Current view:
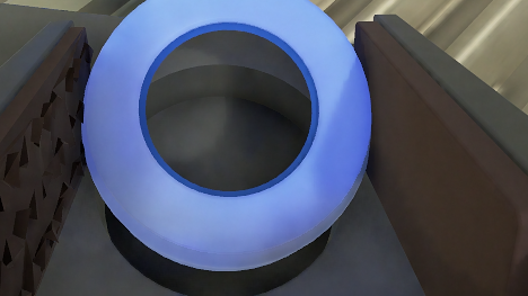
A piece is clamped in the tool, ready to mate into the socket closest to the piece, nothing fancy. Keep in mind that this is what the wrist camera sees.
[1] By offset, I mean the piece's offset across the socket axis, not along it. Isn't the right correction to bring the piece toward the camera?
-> Yes

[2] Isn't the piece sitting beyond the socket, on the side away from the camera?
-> Yes

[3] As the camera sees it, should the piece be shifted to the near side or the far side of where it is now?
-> the near side

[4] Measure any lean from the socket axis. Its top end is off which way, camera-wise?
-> Toward the camera.
